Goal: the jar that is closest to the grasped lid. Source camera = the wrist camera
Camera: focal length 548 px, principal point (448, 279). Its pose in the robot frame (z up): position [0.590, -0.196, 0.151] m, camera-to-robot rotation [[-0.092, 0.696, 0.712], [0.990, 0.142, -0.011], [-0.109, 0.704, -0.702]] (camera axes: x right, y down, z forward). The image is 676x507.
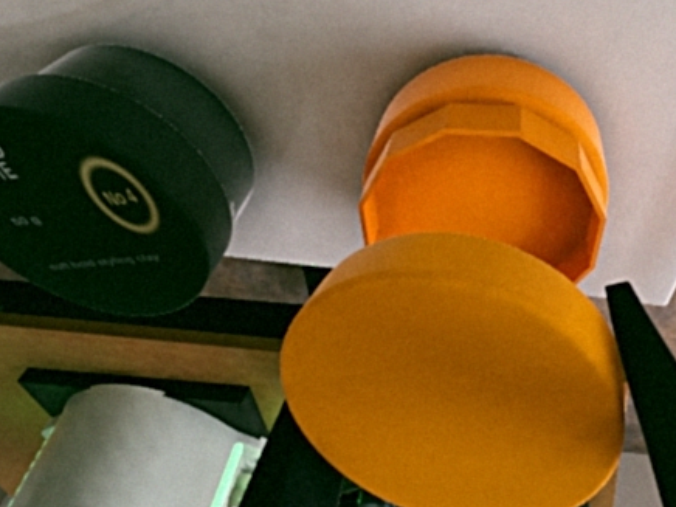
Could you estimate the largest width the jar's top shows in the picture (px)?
246
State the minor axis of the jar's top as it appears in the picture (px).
187
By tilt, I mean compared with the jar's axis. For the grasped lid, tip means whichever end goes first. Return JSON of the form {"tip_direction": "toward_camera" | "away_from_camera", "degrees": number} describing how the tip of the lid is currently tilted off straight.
{"tip_direction": "away_from_camera", "degrees": 10}
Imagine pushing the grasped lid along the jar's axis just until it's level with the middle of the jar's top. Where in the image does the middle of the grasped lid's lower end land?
(470, 258)
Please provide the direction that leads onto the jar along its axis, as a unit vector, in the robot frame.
[0.00, 0.00, -1.00]
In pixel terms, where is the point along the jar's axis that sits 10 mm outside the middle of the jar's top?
(476, 263)
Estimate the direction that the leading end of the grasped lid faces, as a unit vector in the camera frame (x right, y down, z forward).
[0.24, -0.55, 0.80]
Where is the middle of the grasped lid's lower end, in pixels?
(457, 368)
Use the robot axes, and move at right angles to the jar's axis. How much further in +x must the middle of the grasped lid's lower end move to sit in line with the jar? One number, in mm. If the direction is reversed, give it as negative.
-8.0
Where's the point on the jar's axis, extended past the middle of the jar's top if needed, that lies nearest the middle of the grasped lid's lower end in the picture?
(466, 348)
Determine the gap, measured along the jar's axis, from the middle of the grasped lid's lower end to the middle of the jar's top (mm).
38.0
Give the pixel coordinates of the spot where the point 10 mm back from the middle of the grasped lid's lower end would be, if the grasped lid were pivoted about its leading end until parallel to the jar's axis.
(453, 405)
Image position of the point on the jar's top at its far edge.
(469, 318)
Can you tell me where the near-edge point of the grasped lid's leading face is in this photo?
(477, 233)
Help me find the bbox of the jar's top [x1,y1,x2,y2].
[359, 128, 605, 319]
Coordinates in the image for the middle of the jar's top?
(478, 238)
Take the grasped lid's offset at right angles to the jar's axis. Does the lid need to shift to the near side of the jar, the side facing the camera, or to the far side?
near
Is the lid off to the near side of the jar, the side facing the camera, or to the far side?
far
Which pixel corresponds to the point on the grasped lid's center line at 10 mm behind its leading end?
(447, 399)
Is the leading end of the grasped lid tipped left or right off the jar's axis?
Right
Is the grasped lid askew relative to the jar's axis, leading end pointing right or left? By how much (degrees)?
8° right
